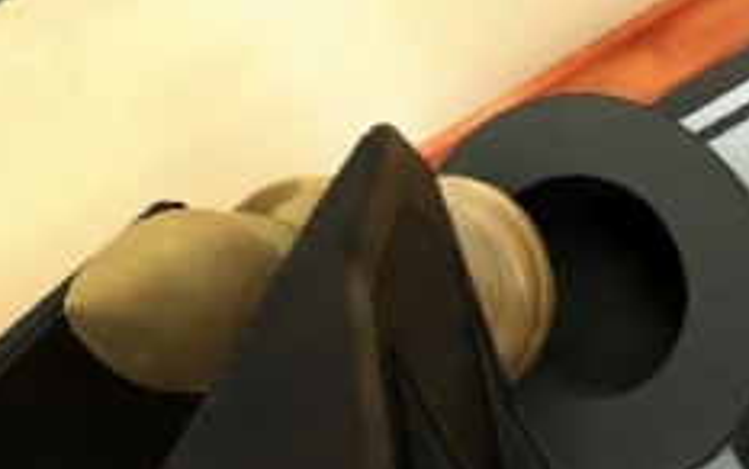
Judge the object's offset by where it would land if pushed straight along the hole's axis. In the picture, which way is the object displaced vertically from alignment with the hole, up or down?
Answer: Down

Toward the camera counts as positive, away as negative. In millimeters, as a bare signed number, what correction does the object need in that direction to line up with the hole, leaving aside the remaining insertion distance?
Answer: 14.6

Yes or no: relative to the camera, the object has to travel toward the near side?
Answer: Yes

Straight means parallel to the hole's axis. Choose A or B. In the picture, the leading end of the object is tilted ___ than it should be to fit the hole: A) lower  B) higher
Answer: B

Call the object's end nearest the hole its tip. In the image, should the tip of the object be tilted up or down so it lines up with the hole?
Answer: down

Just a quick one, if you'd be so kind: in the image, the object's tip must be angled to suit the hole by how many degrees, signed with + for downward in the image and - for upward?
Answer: +4°

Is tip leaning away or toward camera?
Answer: away
